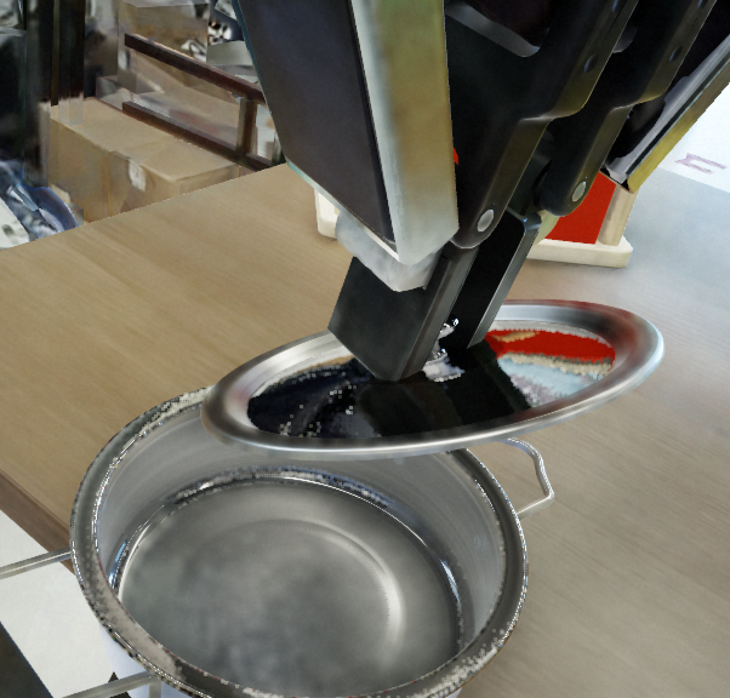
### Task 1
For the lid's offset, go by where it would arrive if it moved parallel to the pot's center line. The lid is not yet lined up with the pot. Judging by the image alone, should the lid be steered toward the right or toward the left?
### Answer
Toward the left

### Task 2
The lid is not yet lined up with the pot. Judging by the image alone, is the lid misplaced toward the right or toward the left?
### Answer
Toward the right

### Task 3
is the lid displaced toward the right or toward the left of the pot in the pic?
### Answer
toward the right

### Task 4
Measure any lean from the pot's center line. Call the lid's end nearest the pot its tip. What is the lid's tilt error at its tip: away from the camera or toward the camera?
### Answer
The tip is off by 16.2° toward the camera.

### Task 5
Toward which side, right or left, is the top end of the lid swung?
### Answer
left

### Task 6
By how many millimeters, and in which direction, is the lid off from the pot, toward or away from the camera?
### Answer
19 mm away from the camera
